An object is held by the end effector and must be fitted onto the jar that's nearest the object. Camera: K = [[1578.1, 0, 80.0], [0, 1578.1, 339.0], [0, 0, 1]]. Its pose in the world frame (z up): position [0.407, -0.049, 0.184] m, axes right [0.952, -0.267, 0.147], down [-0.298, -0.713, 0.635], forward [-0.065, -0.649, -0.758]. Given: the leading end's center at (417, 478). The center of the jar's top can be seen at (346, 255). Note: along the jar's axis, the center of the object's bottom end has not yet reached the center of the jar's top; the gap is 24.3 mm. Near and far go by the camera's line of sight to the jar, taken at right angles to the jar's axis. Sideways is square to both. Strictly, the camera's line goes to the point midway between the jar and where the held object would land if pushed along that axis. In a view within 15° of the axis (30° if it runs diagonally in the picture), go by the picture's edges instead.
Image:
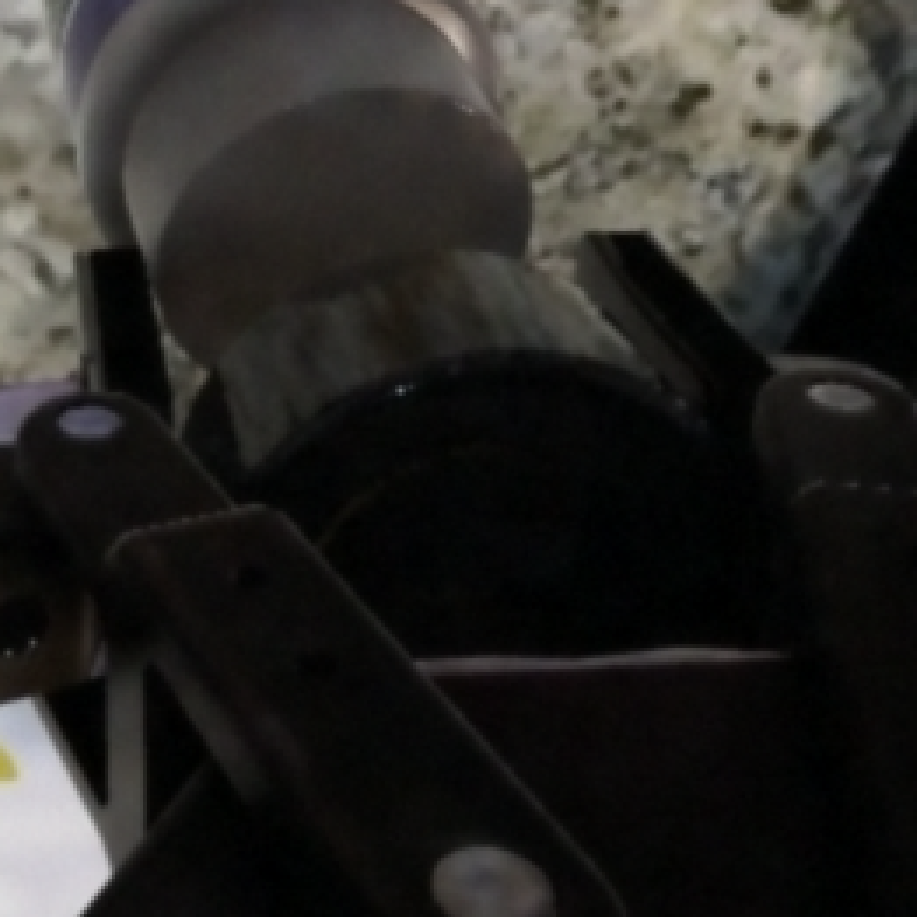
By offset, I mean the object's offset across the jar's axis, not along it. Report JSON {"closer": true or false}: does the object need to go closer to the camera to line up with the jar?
{"closer": true}
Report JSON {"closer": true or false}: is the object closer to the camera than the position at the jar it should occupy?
{"closer": false}
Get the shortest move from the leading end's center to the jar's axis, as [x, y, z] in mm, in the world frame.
[1.4, 7.2, 0.0]
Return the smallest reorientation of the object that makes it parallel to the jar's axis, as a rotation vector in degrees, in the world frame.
[17, 1, 0]
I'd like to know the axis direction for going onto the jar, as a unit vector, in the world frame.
[0.00, 0.00, -1.00]
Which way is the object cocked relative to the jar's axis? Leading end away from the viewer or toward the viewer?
away
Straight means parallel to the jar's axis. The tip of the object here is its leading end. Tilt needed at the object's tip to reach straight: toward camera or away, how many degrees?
Toward, 17°
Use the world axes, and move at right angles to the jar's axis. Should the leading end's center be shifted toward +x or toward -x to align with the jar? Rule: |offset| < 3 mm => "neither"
neither
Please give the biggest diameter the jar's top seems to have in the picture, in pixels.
392 px
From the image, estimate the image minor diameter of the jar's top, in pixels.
292 px
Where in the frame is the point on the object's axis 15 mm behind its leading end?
(460, 567)
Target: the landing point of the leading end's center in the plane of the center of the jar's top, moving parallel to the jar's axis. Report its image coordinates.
(343, 311)
